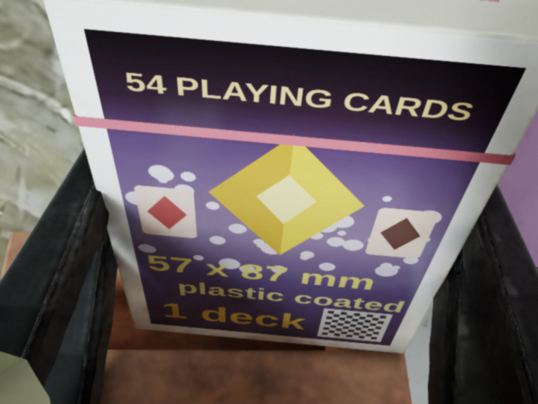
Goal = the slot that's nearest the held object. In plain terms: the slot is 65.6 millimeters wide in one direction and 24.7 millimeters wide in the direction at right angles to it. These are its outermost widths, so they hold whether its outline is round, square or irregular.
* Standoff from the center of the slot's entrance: 1 mm
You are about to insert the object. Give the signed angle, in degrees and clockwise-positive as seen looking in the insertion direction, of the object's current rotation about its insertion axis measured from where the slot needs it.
+5.6°
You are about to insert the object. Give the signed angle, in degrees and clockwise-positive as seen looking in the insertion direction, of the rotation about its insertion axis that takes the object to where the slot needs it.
-5.6°
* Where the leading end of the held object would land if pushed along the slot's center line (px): (272, 304)
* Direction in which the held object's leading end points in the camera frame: [-0.04, 0.55, 0.83]
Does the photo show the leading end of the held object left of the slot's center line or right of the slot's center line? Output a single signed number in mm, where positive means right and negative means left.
18
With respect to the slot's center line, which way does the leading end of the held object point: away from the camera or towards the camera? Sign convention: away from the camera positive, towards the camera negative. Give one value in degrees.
1.5
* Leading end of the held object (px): (272, 302)
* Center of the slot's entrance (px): (195, 299)
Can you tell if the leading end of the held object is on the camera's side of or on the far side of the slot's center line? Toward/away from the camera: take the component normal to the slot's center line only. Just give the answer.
Camera's side
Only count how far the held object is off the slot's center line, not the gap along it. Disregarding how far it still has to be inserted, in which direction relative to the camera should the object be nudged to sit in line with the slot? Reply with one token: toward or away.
away
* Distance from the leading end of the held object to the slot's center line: 18 mm
